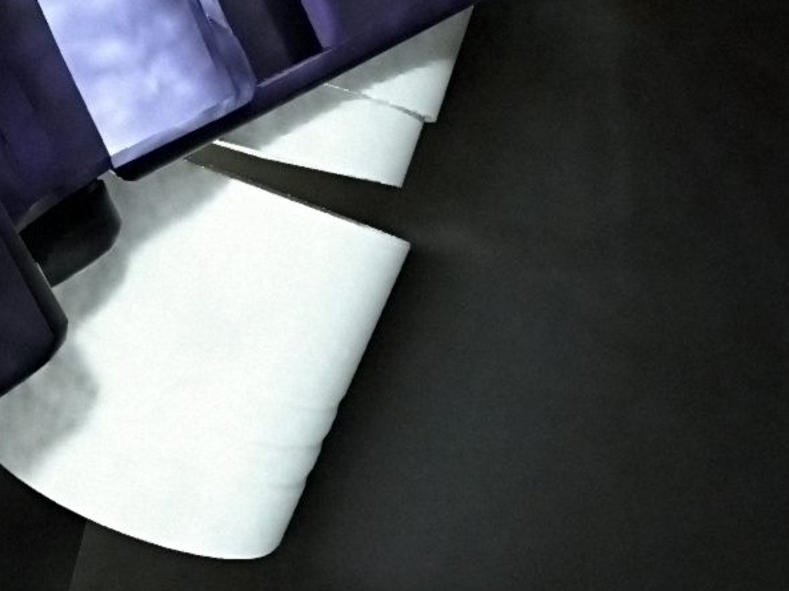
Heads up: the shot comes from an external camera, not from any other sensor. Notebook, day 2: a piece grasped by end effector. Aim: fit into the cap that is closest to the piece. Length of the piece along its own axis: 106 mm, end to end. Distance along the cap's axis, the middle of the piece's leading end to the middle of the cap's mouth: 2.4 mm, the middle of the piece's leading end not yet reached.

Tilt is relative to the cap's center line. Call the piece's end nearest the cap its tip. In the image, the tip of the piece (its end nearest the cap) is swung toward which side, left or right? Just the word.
right

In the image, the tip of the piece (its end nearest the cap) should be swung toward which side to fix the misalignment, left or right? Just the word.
left

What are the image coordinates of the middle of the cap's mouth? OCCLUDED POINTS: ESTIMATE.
(247, 181)

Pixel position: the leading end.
(261, 157)

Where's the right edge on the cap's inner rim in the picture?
(398, 238)

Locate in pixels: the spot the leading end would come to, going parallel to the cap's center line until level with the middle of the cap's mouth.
(251, 183)
